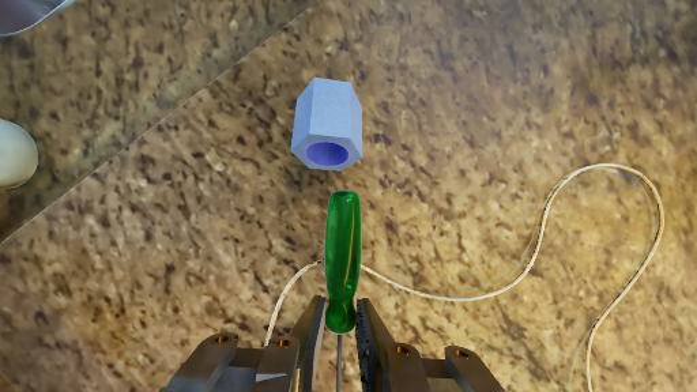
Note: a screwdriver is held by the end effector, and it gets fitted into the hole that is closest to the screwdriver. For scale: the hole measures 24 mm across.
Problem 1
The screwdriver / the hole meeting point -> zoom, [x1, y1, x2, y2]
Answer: [240, 110, 480, 350]
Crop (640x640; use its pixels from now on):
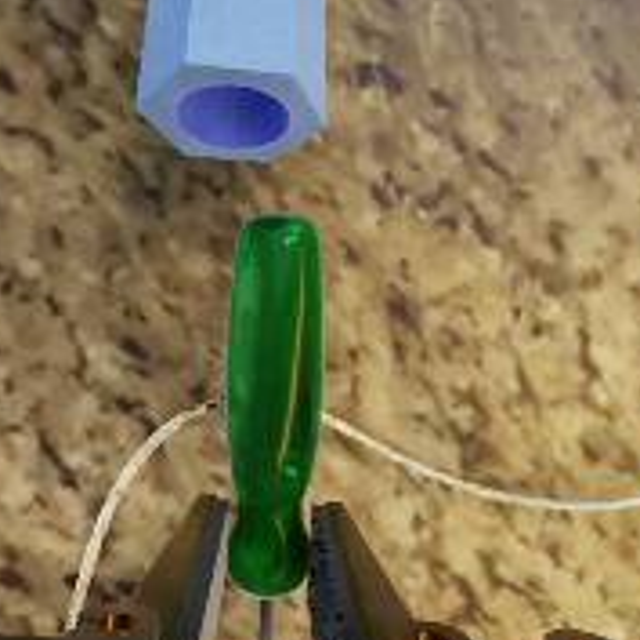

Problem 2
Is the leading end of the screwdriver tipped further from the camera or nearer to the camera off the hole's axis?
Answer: nearer

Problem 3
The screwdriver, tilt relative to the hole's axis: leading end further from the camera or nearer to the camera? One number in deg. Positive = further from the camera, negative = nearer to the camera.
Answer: -27

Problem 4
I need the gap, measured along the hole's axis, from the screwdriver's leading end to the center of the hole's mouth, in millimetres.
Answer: 14 mm

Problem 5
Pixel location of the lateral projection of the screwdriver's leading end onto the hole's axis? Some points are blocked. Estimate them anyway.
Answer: (229, 180)

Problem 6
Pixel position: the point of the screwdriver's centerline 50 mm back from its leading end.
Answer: (273, 428)

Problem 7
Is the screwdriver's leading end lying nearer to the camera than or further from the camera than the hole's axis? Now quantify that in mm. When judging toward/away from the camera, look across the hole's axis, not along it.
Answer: further, 16 mm

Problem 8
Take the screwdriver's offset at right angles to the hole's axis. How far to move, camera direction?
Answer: 16 mm toward the camera.

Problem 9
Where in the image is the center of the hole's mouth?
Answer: (233, 119)

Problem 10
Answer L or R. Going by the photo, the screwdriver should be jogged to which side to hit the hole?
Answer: L

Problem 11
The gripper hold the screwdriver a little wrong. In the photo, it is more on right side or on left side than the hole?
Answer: Right side

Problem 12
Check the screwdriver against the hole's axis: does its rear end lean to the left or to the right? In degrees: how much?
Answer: 0°

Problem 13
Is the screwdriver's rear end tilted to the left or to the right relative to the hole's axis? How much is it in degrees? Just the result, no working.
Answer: 0°

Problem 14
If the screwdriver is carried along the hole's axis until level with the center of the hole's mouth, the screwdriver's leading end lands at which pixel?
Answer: (280, 158)

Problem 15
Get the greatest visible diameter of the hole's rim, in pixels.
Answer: 115 px

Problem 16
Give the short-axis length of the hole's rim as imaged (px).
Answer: 63 px

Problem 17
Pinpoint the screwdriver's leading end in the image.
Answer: (280, 214)

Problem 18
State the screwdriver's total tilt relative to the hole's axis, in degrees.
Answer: 27°
